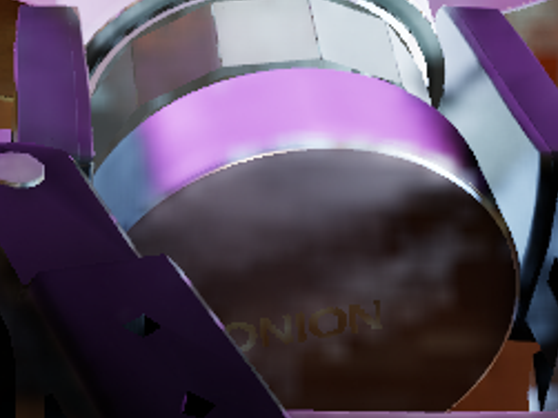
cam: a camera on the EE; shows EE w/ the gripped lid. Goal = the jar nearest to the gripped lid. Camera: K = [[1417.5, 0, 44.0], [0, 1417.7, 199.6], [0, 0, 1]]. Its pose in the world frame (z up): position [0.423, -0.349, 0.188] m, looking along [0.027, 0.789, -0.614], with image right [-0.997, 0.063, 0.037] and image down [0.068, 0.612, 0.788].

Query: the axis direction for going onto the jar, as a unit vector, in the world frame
[0.00, 0.00, -1.00]
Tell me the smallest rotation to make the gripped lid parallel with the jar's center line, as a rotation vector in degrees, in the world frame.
[-15, 1, 0]
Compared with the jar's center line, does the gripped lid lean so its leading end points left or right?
left
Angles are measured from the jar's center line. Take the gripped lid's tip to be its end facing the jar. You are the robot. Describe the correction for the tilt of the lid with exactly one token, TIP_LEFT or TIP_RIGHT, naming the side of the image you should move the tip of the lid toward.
TIP_RIGHT
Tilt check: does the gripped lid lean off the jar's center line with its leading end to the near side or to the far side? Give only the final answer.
far side
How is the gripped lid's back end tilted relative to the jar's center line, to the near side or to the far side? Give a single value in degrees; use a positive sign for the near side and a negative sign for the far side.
14
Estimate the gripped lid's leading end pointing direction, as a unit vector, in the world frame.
[0.01, 0.25, -0.97]
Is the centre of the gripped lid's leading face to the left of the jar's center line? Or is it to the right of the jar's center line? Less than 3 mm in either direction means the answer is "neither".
neither
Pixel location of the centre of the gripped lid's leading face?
(277, 243)
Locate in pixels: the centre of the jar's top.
(265, 177)
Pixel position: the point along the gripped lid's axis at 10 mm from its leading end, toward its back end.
(294, 307)
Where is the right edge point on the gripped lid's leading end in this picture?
(486, 201)
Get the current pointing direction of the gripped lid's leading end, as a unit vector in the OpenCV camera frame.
[-0.03, -0.61, 0.79]
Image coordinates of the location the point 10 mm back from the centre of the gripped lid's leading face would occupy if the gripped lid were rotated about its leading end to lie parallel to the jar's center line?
(291, 323)
